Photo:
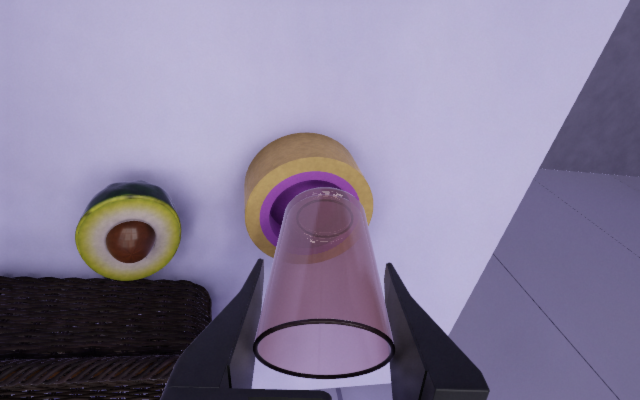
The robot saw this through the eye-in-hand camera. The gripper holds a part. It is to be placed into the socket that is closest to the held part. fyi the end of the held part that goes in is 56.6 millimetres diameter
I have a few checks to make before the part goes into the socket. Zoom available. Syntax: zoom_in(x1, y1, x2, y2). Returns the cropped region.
zoom_in(180, 100, 480, 400)
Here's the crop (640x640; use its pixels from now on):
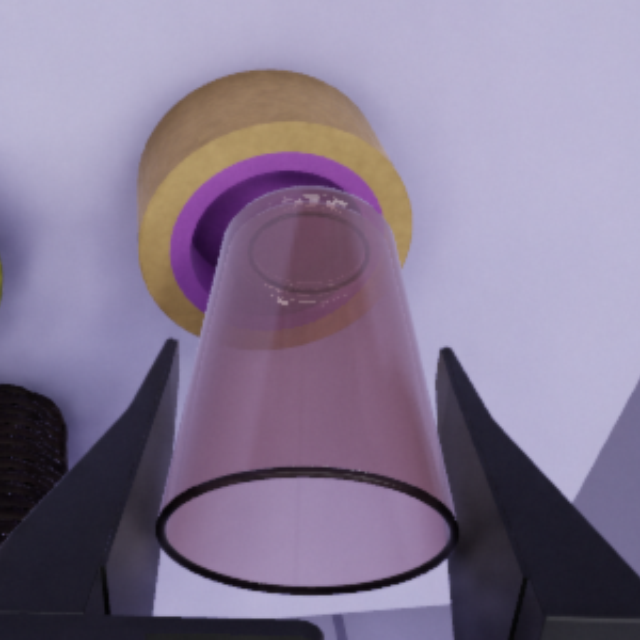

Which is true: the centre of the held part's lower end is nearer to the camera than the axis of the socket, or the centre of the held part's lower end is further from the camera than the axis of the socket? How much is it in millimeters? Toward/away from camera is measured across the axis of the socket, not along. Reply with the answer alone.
nearer, 4.7 mm

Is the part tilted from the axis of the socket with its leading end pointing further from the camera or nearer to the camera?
nearer

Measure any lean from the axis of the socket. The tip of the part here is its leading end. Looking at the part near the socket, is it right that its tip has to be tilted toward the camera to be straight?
No
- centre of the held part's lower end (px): [309, 240]
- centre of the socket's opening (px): [279, 247]
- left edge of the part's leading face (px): [231, 250]
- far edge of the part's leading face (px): [326, 290]
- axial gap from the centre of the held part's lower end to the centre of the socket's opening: 7.3 mm
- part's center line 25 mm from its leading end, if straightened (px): [325, 290]
